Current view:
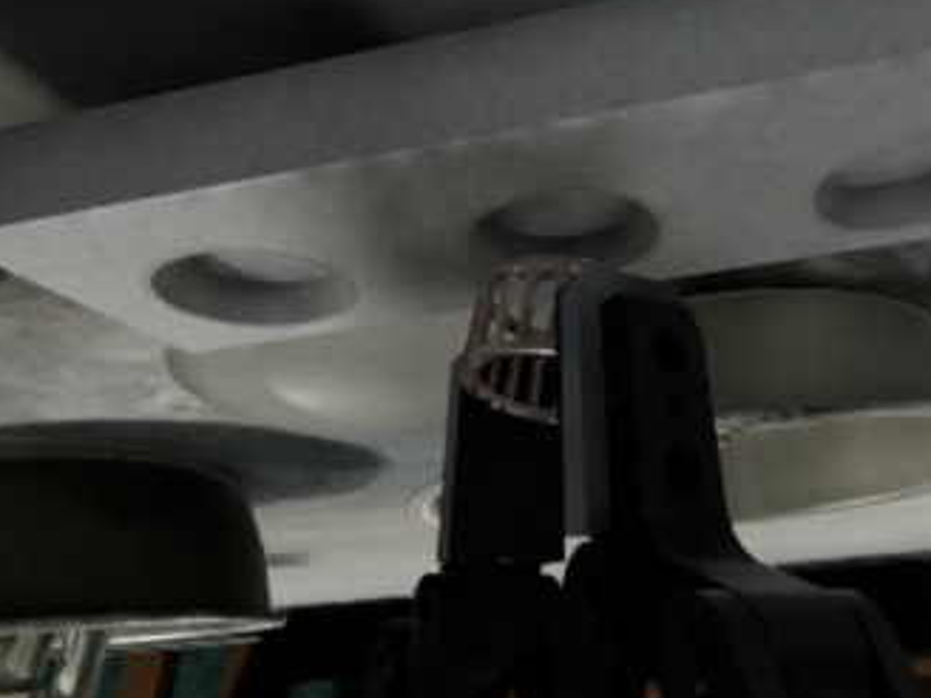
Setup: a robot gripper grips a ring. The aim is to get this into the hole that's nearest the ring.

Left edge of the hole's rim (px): x=468, y=247
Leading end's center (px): x=566, y=300
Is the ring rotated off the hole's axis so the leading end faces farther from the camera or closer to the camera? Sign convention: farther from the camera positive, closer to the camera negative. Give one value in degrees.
6
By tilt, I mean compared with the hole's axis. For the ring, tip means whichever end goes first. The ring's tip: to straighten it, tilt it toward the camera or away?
Toward, by 6°.
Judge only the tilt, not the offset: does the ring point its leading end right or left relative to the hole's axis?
Right
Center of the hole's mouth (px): x=565, y=240
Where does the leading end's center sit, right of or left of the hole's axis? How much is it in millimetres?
Left, 0.5 mm
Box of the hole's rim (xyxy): [468, 191, 660, 280]
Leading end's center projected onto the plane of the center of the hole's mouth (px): x=562, y=245
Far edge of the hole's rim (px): x=567, y=279
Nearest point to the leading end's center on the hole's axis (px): x=568, y=296
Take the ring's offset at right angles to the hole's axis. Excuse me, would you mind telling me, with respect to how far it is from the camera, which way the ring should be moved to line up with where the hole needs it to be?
Nearer the camera
